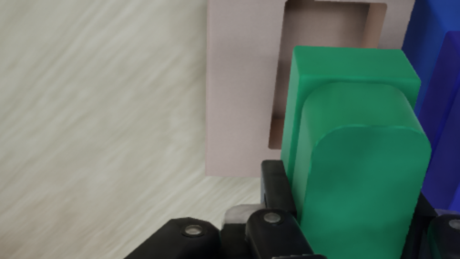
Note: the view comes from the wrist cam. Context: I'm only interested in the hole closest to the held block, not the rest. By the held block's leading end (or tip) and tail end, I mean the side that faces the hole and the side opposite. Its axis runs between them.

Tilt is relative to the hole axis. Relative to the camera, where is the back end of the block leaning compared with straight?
Toward the camera
